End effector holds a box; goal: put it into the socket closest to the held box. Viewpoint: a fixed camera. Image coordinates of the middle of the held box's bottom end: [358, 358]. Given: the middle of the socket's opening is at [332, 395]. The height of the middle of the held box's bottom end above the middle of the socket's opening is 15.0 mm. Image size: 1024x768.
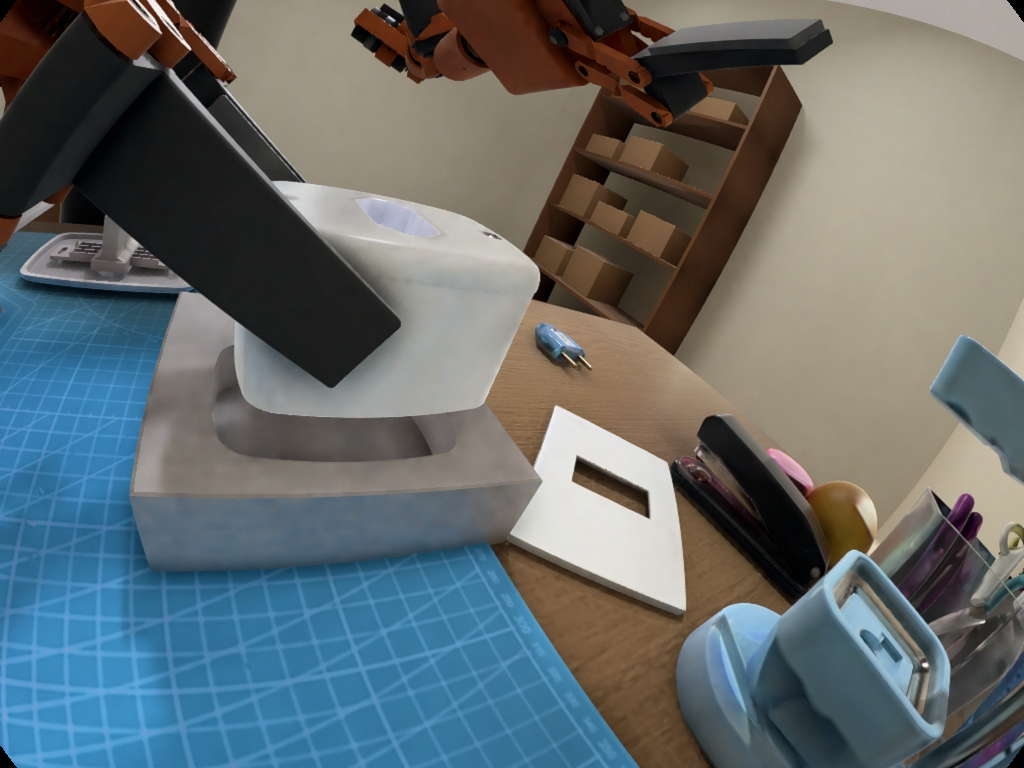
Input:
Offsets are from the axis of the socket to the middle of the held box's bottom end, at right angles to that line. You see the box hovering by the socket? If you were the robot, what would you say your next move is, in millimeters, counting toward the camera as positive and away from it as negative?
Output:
+1.5 mm
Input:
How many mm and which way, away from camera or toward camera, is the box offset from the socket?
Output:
1.5 mm away from the camera.
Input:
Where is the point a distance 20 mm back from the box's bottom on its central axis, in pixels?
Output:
[371, 302]
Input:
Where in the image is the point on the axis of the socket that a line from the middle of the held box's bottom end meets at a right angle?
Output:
[342, 356]
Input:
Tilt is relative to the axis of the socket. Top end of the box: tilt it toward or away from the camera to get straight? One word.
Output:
away
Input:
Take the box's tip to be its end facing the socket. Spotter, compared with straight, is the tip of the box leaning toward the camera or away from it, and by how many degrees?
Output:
Away from the camera, 2°
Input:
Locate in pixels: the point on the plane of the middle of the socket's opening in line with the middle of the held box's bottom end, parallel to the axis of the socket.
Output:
[348, 396]
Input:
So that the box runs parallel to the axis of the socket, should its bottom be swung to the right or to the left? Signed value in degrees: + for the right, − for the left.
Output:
-3
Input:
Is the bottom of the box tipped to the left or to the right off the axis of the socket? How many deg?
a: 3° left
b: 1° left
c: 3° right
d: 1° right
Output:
c
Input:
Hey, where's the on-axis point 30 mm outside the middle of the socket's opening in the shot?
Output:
[353, 314]
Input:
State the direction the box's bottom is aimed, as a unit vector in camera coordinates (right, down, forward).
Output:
[-0.36, 0.81, 0.46]
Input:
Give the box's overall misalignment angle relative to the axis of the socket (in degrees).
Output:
4
